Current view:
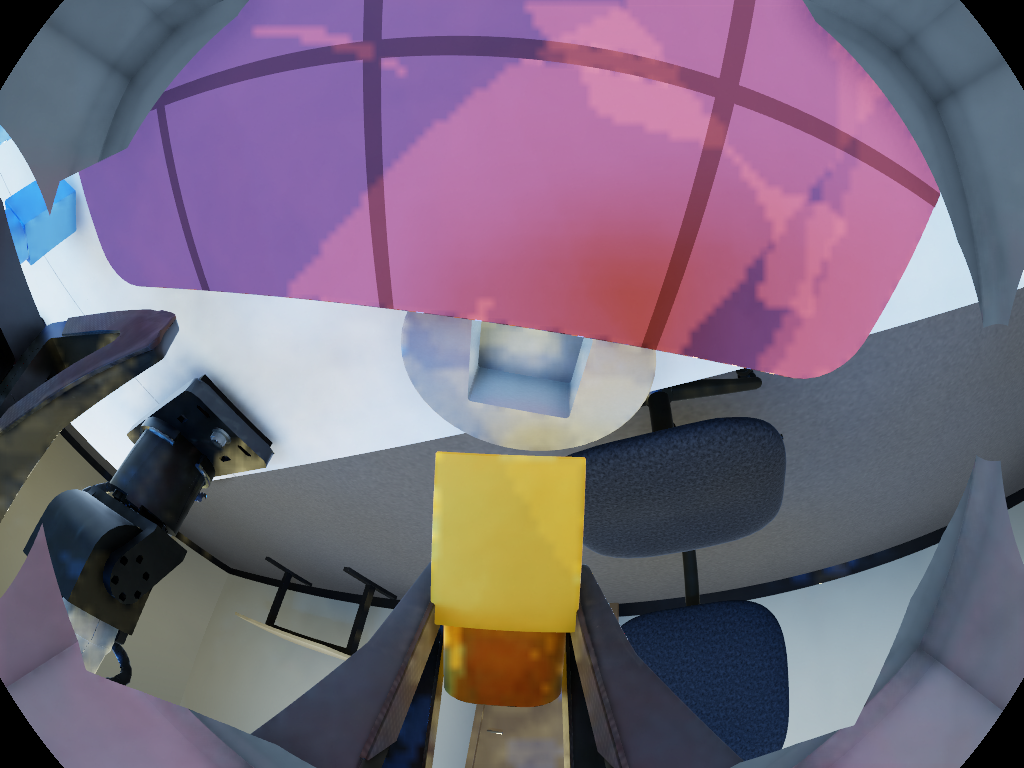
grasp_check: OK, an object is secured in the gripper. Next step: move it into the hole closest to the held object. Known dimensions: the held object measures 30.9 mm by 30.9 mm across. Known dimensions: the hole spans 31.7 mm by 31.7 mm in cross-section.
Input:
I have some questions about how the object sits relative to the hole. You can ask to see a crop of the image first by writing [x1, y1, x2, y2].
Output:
[270, 238, 800, 768]
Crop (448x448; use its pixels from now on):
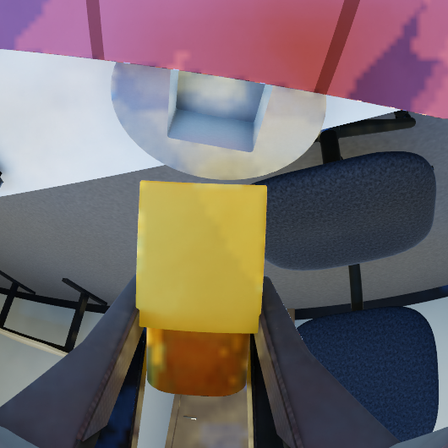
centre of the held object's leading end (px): [205, 185]
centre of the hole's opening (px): [215, 113]
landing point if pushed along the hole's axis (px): [216, 118]
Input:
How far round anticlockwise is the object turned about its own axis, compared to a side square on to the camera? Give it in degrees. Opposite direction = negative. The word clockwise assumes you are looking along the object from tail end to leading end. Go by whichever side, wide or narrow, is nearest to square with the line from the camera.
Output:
2
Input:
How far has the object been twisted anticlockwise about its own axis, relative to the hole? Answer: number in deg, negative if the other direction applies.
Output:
6
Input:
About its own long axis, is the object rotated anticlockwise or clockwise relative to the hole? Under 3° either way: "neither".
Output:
anticlockwise
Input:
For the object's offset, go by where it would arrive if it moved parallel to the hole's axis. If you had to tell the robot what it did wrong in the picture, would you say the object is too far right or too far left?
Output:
I'd say it's too far right.
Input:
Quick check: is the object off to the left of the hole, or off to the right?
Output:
It's off to the right.
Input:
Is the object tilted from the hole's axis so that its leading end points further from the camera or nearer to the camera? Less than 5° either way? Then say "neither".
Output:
nearer
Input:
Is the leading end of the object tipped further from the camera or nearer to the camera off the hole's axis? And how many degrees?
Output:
34° nearer
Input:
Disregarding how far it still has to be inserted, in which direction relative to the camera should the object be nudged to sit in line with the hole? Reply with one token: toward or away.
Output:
toward
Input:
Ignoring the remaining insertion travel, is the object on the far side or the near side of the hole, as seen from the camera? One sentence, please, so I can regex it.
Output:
It is on the far side.
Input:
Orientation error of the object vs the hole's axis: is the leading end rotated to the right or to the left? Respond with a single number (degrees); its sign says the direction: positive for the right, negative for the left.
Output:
-8
